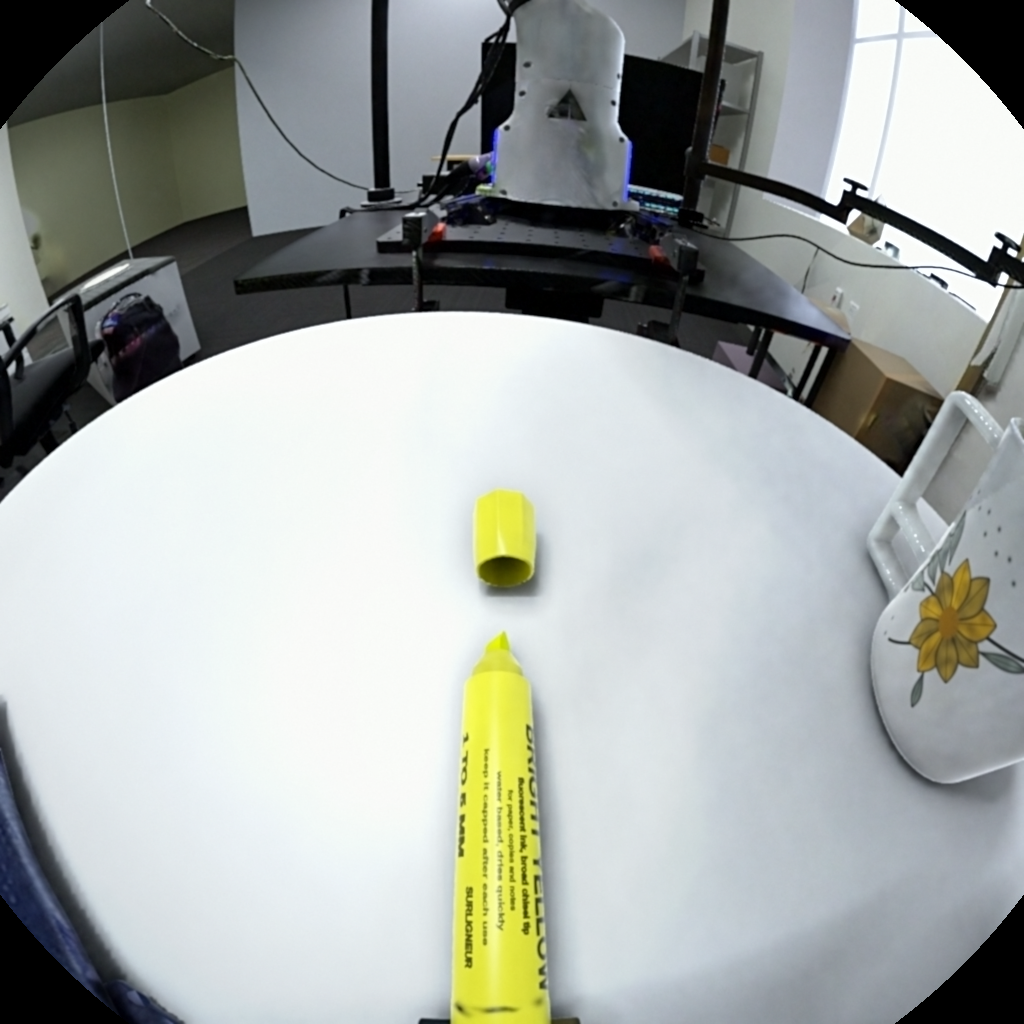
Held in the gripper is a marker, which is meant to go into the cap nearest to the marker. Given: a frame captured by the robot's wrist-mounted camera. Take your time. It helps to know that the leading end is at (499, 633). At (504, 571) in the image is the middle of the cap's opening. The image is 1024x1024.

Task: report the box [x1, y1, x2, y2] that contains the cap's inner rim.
[478, 556, 530, 585]
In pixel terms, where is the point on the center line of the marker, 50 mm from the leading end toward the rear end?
(499, 824)
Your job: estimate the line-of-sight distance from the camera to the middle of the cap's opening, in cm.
12.2 cm
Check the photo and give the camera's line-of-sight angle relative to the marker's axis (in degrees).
54.9 degrees
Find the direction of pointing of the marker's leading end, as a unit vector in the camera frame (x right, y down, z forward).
[-0.02, -0.63, 0.78]
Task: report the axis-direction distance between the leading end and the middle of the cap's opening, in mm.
16.8 mm
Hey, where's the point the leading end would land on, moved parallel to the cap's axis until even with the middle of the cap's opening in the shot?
(498, 580)
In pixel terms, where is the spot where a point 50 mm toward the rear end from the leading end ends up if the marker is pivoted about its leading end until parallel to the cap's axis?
(502, 827)
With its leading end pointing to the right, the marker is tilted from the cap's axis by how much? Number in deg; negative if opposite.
0.5
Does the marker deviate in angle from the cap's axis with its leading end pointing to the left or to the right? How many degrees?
Right, 0.5 degrees
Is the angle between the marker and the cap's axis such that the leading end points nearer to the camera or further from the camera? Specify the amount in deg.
Further, 8.9 degrees
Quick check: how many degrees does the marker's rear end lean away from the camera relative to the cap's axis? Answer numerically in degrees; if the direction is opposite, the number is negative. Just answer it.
-8.9
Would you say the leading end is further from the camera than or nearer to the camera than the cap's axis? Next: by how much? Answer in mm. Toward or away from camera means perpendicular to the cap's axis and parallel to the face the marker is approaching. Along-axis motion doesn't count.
Further, 4.4 mm
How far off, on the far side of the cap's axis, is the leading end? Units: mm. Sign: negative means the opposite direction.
4.4
